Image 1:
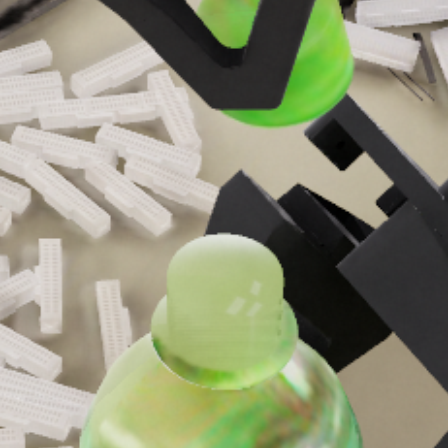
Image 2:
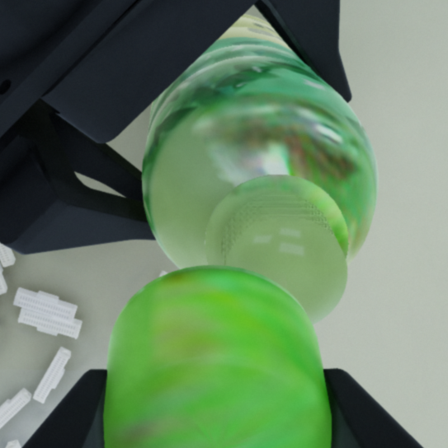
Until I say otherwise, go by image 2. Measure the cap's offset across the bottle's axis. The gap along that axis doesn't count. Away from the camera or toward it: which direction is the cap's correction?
Away from the camera.

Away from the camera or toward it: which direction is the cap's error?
Toward the camera.

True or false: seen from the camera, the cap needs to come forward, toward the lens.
False

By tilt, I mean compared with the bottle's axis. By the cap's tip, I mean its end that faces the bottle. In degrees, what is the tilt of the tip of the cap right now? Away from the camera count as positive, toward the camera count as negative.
-11°

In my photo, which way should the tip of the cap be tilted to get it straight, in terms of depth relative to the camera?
Away from the camera

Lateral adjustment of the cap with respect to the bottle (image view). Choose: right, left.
Right

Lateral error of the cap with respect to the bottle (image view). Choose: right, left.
Left

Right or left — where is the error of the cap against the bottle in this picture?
Left

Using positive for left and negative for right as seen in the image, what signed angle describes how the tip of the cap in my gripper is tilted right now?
-2°

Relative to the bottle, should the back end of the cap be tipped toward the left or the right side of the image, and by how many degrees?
Toward the right side, 2 degrees

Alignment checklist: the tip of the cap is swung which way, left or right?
right
